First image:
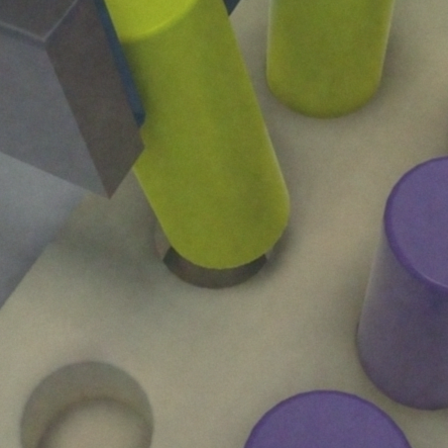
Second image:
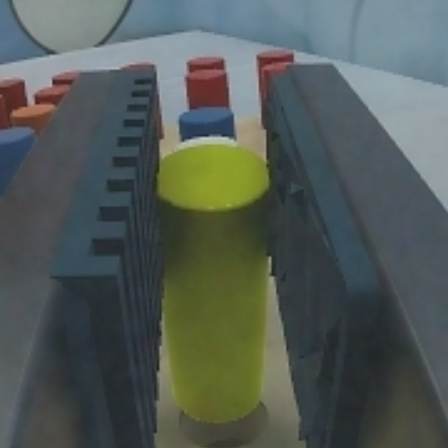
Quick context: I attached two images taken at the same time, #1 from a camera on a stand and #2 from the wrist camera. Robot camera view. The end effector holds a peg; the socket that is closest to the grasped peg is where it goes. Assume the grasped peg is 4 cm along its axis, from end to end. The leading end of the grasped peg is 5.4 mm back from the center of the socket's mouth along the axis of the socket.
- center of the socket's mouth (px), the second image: [223, 418]
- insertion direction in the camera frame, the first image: [0.03, 0.58, 0.81]
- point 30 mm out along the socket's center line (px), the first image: [212, 85]
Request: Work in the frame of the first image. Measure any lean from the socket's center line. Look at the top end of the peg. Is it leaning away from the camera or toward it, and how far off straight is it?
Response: Away from the camera, 3.0 degrees
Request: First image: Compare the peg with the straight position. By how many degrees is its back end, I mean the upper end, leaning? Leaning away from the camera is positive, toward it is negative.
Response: +3.0°
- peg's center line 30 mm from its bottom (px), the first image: [158, 48]
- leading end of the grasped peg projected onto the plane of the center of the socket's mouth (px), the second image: [221, 412]
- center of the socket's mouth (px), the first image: [214, 231]
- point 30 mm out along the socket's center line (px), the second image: [203, 256]
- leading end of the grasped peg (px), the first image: [227, 213]
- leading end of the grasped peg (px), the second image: [218, 387]
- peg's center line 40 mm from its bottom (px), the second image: [211, 174]
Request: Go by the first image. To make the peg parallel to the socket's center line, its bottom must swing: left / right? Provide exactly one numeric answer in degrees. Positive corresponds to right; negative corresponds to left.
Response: -12.5
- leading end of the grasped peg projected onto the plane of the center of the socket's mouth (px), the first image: [227, 235]
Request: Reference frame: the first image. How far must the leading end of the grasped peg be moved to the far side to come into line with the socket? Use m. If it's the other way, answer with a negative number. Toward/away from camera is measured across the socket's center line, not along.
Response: +0.0005
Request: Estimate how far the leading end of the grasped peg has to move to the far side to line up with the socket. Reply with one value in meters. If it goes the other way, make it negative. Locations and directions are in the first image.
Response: +0.0005
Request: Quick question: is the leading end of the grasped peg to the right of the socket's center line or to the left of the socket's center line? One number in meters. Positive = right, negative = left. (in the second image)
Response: -0.0002
